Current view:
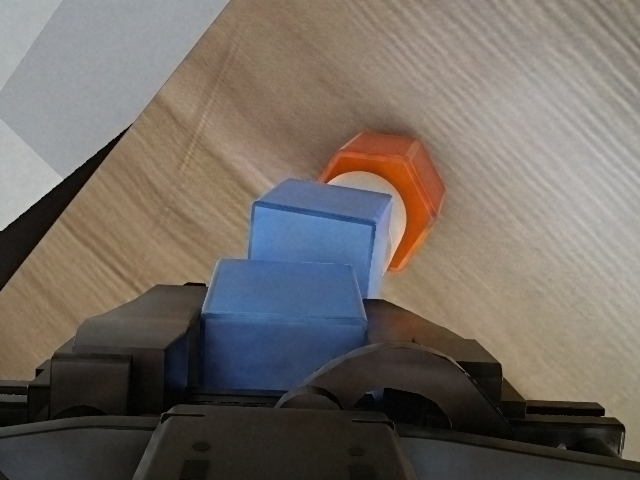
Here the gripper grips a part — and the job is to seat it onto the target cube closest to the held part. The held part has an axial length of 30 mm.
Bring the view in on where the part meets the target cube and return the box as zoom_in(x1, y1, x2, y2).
zoom_in(180, 60, 530, 410)
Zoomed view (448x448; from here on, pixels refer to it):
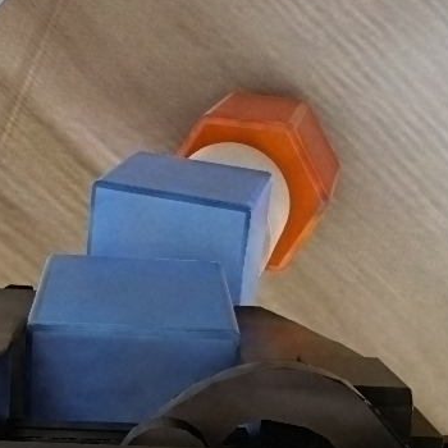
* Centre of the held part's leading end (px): (130, 337)
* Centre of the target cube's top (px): (162, 267)
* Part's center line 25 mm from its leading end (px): (128, 407)
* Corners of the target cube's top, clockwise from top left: (90, 179), (253, 207), (233, 353), (78, 322)
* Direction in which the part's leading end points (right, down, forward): [-0.04, -0.29, 0.96]
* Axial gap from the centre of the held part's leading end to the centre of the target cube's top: 15.1 mm
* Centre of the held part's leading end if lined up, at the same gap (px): (140, 296)
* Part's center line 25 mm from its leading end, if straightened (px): (82, 405)
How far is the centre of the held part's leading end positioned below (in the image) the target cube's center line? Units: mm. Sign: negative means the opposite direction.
7.5
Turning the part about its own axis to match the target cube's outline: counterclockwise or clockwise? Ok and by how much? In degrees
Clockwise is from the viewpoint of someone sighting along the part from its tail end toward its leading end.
Clockwise, 3 degrees
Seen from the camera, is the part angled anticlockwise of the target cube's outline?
Yes
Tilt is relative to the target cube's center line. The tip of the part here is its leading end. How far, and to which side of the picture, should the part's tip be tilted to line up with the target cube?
15° to the right
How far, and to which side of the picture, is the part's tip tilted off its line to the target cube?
15° to the left
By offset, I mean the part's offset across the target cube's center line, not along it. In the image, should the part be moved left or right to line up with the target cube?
Right
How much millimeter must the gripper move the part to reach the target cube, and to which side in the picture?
1.8 mm to the right
